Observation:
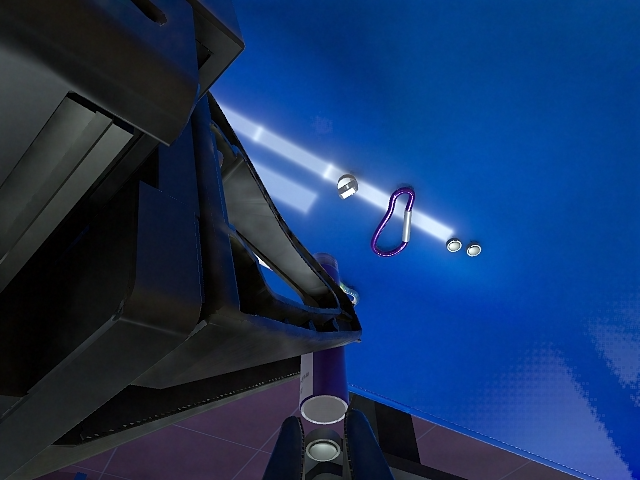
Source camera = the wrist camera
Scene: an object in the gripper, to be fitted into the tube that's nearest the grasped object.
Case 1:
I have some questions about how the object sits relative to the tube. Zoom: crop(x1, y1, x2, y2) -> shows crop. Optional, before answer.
crop(280, 370, 390, 480)
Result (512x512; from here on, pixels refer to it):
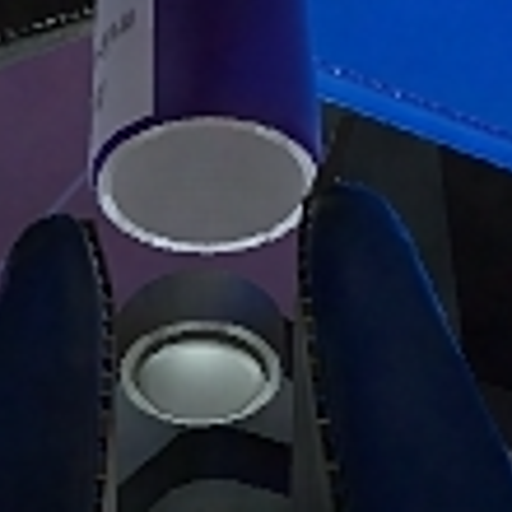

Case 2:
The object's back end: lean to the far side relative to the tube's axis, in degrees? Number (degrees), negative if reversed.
-6

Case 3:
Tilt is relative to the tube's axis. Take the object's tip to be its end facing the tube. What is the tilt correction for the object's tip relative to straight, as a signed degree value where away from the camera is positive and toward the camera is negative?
-6°

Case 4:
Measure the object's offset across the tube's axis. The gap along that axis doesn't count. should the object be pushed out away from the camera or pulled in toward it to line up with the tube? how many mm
pulled in toward the camera, 2 mm

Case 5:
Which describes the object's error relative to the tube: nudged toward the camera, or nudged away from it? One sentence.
It's nudged away from the camera.
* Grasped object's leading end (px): [199, 321]
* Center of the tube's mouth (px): [207, 185]
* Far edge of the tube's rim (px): [208, 242]
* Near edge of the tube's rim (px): [207, 125]
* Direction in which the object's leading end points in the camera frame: [-0.01, -0.47, 0.88]
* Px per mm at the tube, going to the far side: 10.8
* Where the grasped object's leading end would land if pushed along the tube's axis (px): [199, 203]
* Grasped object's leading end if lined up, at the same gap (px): [208, 303]
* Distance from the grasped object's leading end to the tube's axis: 2 mm
